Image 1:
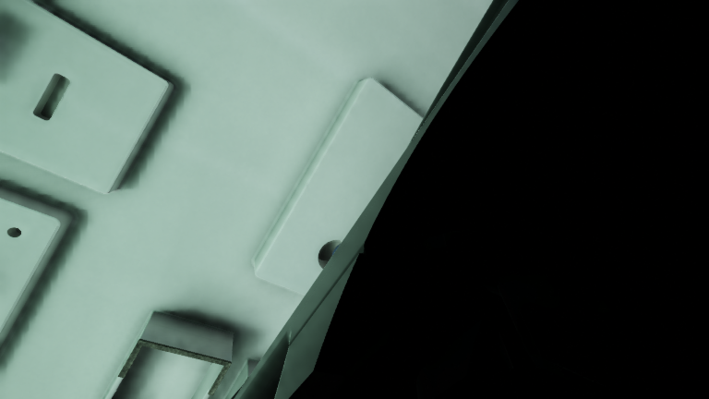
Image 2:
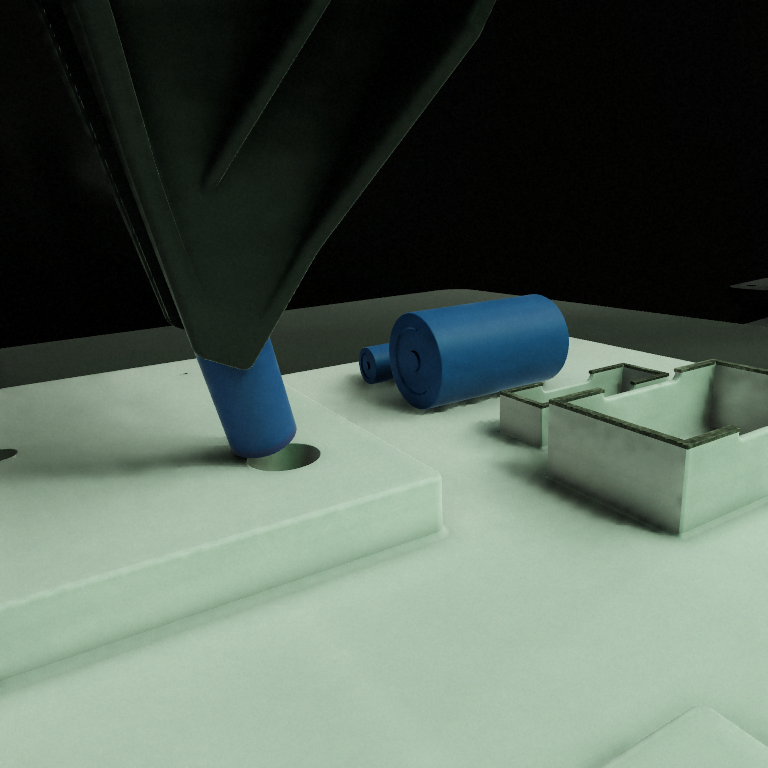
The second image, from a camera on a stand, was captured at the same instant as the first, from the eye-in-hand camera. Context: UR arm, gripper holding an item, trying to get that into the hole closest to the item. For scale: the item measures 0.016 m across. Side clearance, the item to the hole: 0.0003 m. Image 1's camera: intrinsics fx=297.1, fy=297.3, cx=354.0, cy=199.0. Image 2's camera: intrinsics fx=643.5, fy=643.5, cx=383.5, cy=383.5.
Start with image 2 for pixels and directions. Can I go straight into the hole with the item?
No. Tilt the item's tail end 10.0° right and 17.1° away from the camera, pivoting on its leading end. Shift the item 4.1 mm right and 3.3 mm toward the camera. Then push it straight in.
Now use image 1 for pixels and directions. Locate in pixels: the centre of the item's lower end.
(347, 257)
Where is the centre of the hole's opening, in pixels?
(334, 256)
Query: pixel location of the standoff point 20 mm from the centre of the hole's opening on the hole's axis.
(347, 274)
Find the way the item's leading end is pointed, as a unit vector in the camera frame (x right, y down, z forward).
[-0.27, 0.12, 0.96]
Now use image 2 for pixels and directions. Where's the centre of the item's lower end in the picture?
(263, 436)
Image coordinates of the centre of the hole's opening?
(283, 456)
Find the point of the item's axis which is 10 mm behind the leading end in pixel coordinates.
(252, 403)
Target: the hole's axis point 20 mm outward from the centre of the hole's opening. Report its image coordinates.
(276, 373)
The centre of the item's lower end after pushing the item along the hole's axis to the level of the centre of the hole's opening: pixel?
(265, 453)
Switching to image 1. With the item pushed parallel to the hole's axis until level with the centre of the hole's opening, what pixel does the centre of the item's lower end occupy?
(345, 254)
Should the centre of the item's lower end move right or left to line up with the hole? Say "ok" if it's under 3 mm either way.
left
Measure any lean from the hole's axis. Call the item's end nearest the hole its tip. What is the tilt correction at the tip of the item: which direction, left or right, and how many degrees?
Left, 2.6°
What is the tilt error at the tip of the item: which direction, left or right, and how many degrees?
Right, 2.6°
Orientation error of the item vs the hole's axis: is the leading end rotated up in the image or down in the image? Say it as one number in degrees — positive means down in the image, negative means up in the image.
19.6
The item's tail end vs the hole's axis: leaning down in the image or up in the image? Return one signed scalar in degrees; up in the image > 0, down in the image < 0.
19.6
